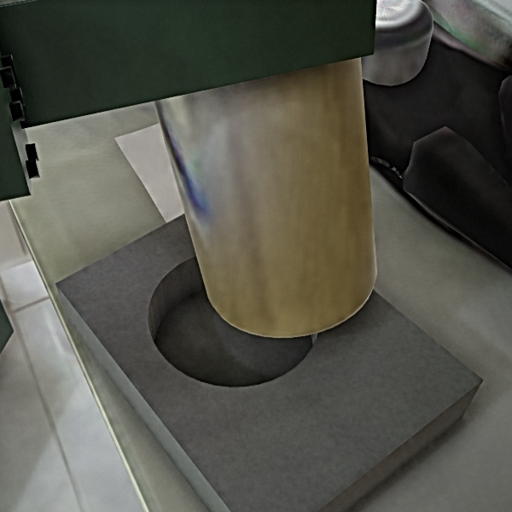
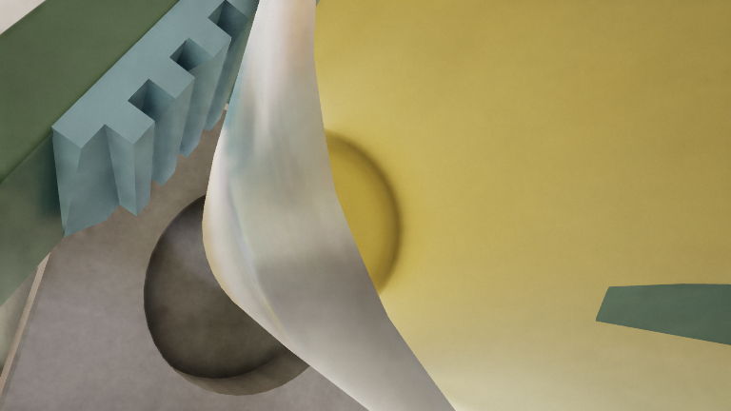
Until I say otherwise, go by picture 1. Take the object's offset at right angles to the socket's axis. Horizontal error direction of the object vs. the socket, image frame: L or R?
R

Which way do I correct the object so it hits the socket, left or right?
left

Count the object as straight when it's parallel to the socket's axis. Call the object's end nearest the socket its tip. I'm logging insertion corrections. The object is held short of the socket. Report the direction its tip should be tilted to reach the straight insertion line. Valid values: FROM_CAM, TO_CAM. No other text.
FROM_CAM

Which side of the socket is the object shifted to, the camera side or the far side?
The far side, 8.0 mm.

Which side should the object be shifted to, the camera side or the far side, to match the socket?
The camera side, 8.0 mm.

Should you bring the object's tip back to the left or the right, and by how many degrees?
The left, 10.7°
